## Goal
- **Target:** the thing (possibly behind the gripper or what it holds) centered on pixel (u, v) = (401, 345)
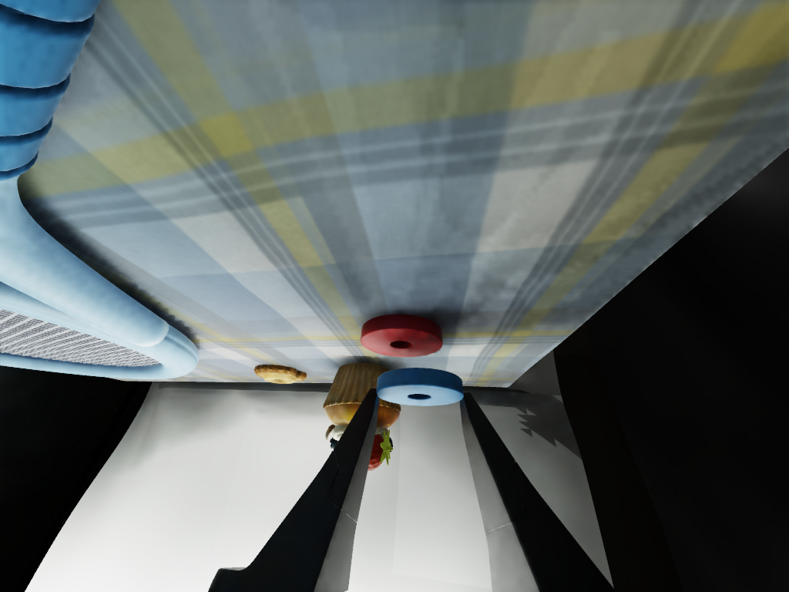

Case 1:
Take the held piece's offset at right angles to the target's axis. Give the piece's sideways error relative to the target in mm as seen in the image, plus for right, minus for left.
+10 mm

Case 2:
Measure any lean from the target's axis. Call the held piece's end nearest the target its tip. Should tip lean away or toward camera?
toward

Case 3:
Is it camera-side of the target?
No.

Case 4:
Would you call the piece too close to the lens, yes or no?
No
